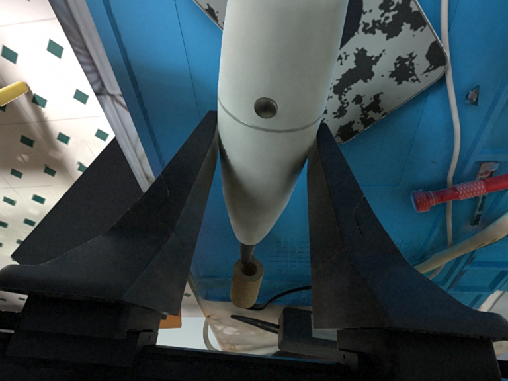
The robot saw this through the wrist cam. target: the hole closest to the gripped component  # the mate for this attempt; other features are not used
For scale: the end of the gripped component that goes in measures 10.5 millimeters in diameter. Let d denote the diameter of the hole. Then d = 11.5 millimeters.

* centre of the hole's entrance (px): (248, 268)
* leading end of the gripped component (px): (244, 260)
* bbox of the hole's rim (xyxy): [240, 261, 257, 276]
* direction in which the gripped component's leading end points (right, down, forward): [-0.09, 0.60, 0.79]
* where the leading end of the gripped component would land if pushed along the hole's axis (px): (244, 263)

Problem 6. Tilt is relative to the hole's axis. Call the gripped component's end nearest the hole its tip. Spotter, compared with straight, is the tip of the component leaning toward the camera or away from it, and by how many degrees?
Away from the camera, 11°

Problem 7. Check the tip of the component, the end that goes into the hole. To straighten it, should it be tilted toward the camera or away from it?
Toward the camera

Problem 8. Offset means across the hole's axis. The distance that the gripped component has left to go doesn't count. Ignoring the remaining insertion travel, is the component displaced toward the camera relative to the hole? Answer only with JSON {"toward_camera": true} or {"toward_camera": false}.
{"toward_camera": false}

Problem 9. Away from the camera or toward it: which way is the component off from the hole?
away
